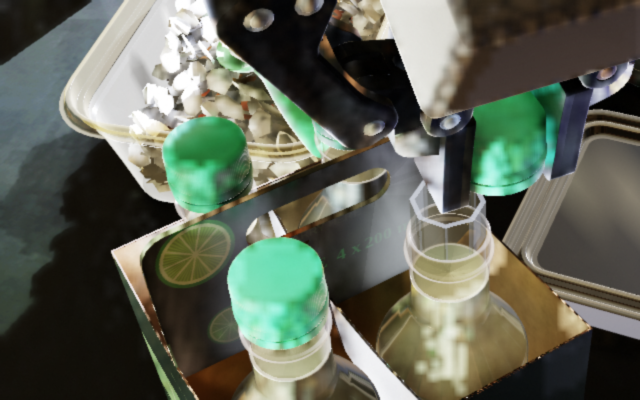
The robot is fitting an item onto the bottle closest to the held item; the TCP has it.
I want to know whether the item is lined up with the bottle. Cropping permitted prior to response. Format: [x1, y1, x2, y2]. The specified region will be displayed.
[350, 50, 620, 320]
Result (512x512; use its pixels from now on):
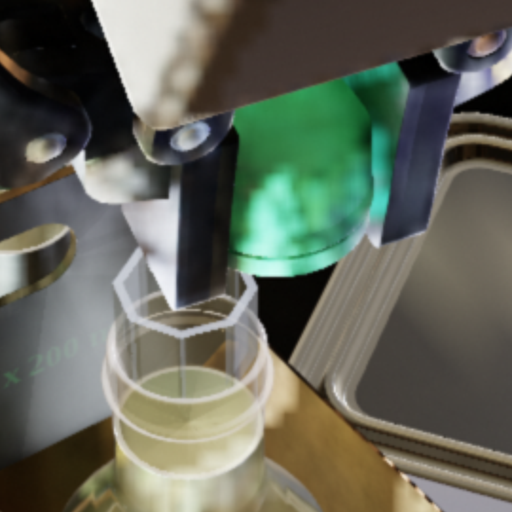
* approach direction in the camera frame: [0.10, 0.70, 0.71]
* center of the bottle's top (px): (184, 285)
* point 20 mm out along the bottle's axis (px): (182, 183)
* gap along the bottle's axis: 13.8 mm
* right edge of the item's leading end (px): (370, 211)

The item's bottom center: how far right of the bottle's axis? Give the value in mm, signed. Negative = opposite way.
+13.1

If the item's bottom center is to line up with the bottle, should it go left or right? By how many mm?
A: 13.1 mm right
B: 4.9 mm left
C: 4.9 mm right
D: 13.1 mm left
D
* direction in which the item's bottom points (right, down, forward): [0.13, 0.71, 0.69]
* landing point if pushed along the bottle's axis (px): (276, 283)
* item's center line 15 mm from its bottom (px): (275, 132)
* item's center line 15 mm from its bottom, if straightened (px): (279, 133)

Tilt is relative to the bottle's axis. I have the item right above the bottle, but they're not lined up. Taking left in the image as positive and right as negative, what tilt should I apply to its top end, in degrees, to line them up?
-2°
